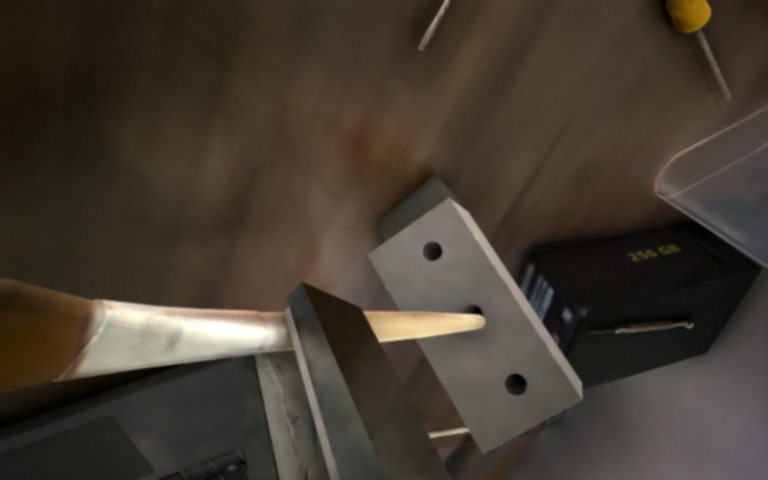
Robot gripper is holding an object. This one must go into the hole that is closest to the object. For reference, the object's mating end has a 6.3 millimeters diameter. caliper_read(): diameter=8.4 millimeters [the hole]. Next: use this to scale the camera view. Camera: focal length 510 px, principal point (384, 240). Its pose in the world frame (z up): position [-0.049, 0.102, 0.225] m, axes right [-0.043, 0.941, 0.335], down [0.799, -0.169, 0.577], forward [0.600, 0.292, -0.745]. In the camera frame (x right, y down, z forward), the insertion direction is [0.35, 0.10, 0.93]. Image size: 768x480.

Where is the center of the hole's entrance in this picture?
(472, 315)
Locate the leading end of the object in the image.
(480, 321)
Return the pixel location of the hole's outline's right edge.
(482, 315)
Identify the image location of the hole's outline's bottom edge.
(472, 325)
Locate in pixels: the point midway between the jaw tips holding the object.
(300, 332)
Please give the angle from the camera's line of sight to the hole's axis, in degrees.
11.3°
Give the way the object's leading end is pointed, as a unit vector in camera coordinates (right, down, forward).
[0.47, 0.12, 0.87]
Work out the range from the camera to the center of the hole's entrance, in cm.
21.5 cm
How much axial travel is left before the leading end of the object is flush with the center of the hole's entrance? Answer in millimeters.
Hard to tell when looking along the axis: about 0 to 18 mm. A side view would settle it.
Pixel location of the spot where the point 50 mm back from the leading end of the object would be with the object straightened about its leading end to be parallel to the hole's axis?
(450, 329)
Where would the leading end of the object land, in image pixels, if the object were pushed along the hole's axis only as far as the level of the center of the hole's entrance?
(483, 320)
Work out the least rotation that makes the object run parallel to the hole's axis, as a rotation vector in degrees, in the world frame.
[-6, 3, -4]
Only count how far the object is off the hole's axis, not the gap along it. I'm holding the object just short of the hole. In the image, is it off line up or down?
down
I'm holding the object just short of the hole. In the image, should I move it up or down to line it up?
up
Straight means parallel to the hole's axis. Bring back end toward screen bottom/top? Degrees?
Toward screen bottom, 1.7°
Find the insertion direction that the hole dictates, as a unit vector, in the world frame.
[0.62, 0.59, -0.51]
